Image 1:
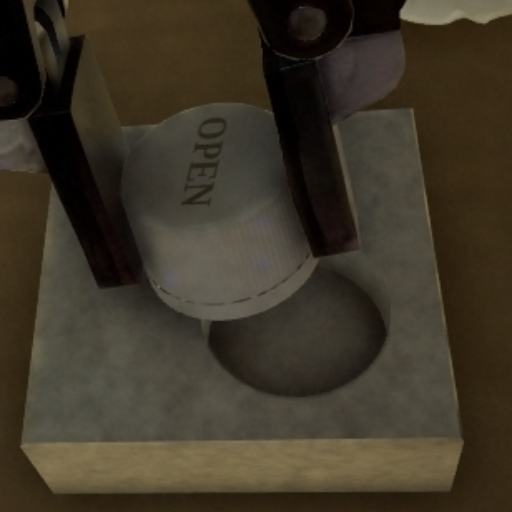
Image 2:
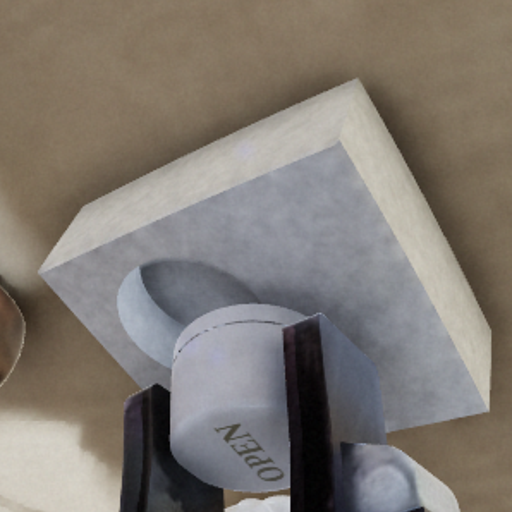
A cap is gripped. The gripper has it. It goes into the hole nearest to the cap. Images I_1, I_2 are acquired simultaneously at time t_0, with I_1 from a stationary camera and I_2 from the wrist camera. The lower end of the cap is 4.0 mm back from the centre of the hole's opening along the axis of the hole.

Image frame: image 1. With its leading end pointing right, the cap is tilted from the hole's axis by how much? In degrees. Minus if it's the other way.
+7
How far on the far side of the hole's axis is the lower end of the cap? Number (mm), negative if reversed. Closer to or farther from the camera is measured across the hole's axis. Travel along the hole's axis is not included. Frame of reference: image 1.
+10.5
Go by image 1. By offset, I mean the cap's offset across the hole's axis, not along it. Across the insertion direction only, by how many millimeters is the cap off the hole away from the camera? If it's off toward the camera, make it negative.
+10.5 mm
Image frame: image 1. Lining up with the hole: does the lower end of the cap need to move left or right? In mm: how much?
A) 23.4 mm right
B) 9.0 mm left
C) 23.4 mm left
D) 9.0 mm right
D
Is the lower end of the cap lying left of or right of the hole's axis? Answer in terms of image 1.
Left
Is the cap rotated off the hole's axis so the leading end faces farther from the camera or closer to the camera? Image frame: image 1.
Closer
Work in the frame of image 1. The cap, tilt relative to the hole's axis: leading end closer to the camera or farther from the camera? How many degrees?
Closer, 12°
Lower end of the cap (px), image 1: [233, 248]
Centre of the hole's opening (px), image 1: [293, 307]
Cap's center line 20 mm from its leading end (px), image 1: [206, 166]
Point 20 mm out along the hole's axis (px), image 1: [289, 247]
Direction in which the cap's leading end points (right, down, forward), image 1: [0.28, 0.72, 0.63]
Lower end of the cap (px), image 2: [254, 359]
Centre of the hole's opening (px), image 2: [192, 322]
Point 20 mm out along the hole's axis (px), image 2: [159, 397]
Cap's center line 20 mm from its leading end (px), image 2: [252, 448]
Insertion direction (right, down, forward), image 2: [0.25, -0.71, 0.66]
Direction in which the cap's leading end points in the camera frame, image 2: [0.03, -0.79, 0.62]
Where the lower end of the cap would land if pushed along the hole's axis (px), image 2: [259, 344]
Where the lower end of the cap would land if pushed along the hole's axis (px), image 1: [235, 259]
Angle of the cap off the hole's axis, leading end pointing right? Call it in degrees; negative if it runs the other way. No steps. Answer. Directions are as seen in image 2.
-14
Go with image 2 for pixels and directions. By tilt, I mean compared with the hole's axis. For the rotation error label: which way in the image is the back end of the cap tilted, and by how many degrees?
Right, 14°
